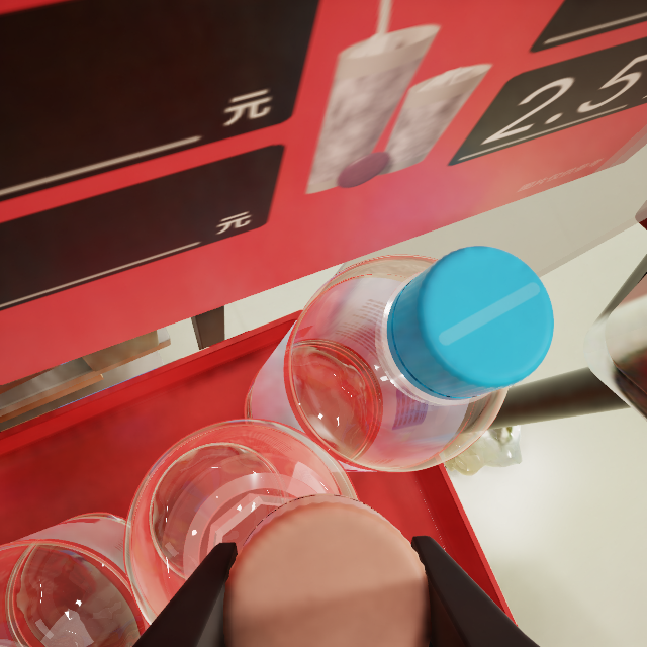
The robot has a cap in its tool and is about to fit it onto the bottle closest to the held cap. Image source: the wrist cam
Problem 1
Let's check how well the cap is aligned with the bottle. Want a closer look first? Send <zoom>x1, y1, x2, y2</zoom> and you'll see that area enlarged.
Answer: <zoom>130, 337, 440, 647</zoom>
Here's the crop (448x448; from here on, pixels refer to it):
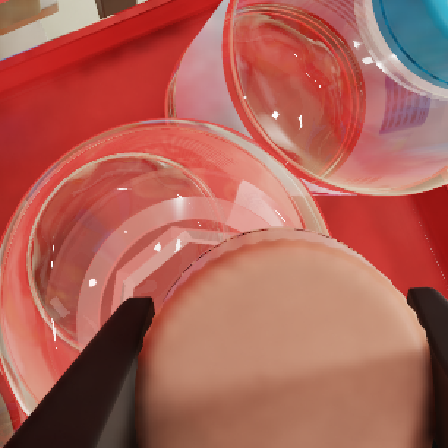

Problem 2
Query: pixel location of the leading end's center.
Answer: [280, 361]

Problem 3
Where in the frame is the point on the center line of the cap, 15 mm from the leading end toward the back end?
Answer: [285, 388]

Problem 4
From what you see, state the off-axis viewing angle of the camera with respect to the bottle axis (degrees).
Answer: 11

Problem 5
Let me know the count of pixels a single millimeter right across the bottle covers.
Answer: 8.4

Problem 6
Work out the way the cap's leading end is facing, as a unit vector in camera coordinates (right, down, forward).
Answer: [-0.03, 0.20, 0.98]

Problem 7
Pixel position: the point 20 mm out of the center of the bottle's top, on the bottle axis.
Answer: [240, 357]

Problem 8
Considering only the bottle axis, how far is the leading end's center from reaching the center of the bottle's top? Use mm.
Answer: Can't tell exactly from nearly end-on: probably 0 to 13 mm. A look from the side would settle it.

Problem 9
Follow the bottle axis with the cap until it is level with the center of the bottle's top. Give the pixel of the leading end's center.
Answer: [269, 352]

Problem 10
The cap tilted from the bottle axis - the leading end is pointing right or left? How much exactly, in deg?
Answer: 10 degrees right

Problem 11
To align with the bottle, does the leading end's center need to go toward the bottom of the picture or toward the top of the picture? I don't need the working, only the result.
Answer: Up

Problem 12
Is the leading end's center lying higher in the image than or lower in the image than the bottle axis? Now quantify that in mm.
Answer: 3 mm lower

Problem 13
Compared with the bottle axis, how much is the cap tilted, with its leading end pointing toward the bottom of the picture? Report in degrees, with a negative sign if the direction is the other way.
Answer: -1

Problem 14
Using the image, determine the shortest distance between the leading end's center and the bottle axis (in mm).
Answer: 7
